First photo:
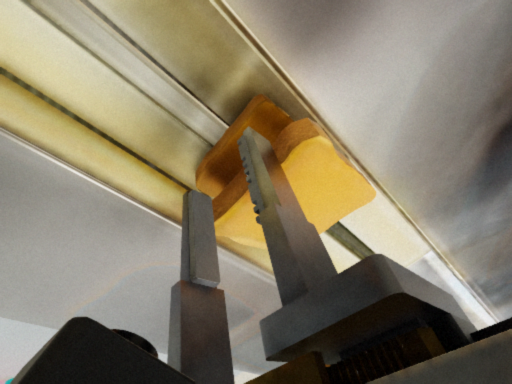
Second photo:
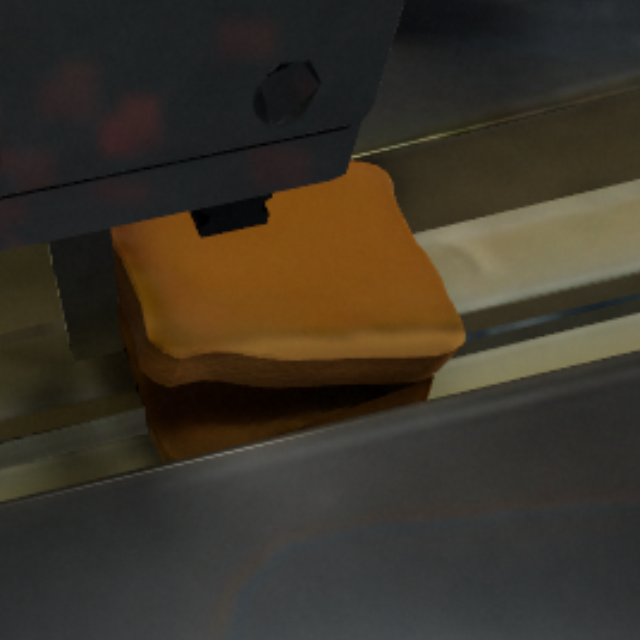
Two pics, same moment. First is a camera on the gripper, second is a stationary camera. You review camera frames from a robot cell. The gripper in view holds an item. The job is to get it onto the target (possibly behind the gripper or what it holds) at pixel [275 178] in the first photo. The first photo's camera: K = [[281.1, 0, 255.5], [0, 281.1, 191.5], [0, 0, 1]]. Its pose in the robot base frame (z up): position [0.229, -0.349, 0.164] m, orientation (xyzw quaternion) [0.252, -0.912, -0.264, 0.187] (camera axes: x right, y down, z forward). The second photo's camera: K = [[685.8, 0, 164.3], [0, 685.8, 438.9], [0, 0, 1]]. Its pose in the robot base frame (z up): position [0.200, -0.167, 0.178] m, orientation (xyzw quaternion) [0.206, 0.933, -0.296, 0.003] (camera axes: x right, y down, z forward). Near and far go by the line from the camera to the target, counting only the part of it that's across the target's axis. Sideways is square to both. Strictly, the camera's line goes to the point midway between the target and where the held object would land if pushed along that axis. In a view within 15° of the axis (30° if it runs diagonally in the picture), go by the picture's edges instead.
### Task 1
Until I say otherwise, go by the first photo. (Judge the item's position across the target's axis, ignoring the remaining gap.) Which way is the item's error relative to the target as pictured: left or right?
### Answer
Right
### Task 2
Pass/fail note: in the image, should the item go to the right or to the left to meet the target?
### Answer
To the left
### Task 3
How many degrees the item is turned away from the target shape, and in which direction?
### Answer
5° clockwise
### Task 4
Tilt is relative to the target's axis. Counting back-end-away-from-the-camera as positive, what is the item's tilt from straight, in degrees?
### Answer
19 degrees
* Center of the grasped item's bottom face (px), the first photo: [289, 193]
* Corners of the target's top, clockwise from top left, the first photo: [263, 95], [352, 171], [283, 236], [189, 186]
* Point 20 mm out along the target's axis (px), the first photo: [284, 196]
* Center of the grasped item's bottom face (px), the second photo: [262, 281]
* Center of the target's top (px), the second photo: [263, 338]
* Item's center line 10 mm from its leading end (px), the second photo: [274, 254]
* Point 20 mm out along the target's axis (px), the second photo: [263, 289]
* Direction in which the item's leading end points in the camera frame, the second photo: [-0.20, 0.52, 0.83]
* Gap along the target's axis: 19.7 mm
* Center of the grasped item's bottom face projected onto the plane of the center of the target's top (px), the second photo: [263, 329]
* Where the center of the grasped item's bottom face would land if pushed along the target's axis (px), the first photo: [280, 175]
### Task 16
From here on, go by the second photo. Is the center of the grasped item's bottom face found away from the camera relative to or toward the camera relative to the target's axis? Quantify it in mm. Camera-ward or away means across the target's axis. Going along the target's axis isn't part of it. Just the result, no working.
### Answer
3.6 mm away
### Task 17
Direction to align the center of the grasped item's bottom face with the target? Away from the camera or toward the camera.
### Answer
Toward
